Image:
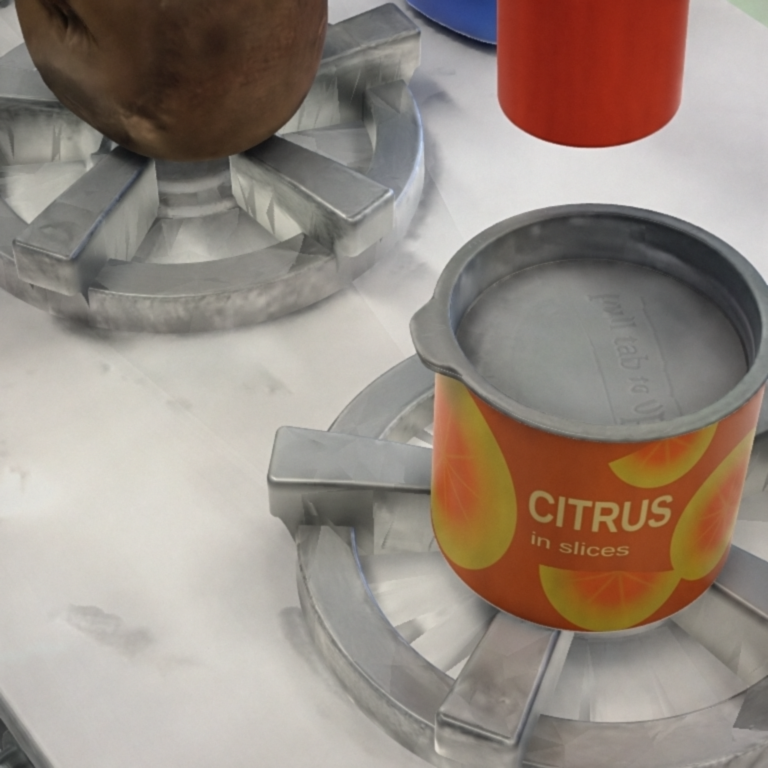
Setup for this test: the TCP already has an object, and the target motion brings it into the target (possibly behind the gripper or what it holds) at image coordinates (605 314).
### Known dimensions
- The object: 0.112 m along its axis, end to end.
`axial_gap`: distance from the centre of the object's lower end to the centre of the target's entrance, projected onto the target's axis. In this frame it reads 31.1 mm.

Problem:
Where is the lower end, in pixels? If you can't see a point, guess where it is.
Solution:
(588, 101)
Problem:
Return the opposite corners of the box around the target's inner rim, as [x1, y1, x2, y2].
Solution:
[451, 214, 761, 426]
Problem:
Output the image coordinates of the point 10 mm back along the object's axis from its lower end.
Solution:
(590, 54)
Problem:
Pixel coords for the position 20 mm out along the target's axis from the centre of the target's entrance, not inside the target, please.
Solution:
(614, 234)
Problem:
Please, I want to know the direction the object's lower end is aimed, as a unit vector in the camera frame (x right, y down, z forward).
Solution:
[0.04, 0.75, 0.66]
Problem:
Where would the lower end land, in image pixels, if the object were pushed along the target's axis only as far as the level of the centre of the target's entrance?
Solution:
(576, 226)
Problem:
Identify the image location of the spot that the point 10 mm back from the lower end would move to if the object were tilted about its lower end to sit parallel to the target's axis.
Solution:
(592, 57)
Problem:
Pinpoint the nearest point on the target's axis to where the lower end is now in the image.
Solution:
(620, 187)
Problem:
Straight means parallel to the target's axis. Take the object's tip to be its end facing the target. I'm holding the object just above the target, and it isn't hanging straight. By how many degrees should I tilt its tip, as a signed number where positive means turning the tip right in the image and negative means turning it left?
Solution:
-3°
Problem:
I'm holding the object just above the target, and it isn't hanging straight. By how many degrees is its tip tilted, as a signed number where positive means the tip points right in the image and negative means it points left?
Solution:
3°
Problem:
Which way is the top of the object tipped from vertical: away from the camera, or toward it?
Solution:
away
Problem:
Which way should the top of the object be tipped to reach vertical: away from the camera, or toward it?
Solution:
toward
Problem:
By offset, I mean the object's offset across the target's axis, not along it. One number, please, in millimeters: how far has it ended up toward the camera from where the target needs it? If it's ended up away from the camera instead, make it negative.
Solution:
-24.4 mm
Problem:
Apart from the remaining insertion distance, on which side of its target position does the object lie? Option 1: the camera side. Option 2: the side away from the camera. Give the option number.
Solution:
2
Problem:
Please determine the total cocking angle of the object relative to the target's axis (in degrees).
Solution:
5
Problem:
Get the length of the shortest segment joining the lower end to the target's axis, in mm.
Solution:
25.5
